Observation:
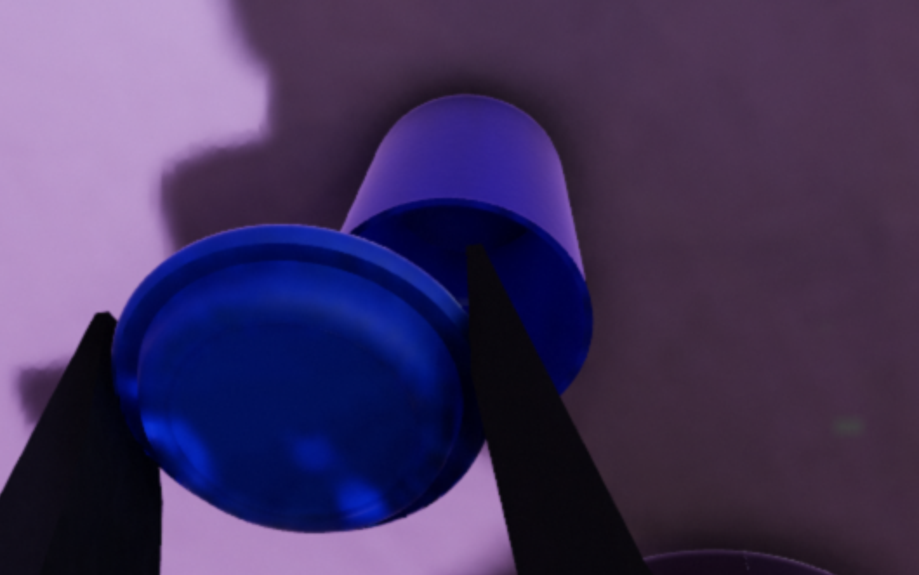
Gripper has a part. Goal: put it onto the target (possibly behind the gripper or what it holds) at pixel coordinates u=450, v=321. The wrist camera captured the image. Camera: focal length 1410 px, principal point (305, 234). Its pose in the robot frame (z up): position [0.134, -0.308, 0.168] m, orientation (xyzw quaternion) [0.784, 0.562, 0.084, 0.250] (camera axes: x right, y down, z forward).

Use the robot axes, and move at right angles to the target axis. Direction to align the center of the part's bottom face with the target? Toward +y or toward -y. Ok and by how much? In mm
12 mm +y
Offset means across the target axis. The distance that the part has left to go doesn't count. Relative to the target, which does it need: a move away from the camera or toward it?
away
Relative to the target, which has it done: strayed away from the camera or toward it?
toward
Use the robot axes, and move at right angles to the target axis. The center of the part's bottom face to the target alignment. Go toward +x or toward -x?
+x
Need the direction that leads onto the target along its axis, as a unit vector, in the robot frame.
[0.00, 0.00, -1.00]
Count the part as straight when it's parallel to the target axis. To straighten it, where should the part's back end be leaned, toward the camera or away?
It should be leaned toward the camera.
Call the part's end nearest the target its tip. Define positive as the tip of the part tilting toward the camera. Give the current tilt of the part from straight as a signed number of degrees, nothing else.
4
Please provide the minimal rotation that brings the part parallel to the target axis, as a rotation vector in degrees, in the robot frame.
[-2, -4, 0]
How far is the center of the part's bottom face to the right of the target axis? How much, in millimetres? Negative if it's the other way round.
-14
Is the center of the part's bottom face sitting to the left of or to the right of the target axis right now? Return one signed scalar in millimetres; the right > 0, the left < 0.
-14
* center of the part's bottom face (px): (302, 378)
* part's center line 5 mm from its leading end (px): (294, 411)
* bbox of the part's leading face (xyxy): [116, 218, 494, 517]
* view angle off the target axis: 33°
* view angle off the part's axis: 40°
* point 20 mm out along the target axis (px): (438, 431)
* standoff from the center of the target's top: 17 mm
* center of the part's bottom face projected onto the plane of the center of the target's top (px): (326, 287)
